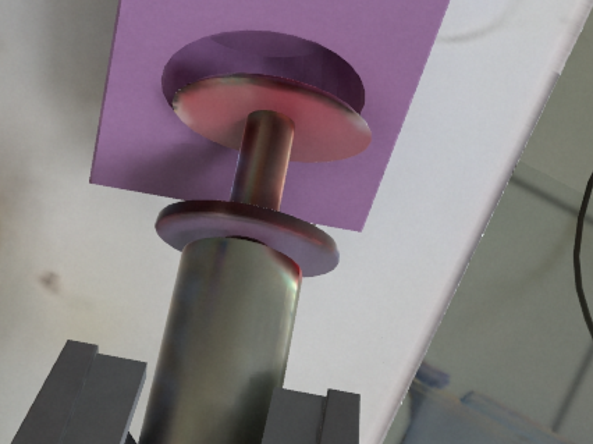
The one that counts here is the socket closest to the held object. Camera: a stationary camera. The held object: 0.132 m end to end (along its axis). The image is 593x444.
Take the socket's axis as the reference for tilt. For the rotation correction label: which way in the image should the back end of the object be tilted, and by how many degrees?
Right, 5.8°
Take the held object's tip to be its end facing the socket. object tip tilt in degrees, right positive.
5.8
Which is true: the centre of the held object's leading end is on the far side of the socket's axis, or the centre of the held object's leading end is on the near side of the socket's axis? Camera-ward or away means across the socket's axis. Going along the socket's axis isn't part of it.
far side
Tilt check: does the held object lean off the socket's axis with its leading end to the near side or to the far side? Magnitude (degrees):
near side, 15.3°
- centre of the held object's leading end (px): [273, 110]
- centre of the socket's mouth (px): [262, 91]
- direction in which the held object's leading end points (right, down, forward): [0.20, -0.84, 0.51]
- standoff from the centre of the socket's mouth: 3.6 mm
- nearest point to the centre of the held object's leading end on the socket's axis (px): [261, 106]
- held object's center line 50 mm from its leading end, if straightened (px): [252, 359]
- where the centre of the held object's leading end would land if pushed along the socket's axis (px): [274, 94]
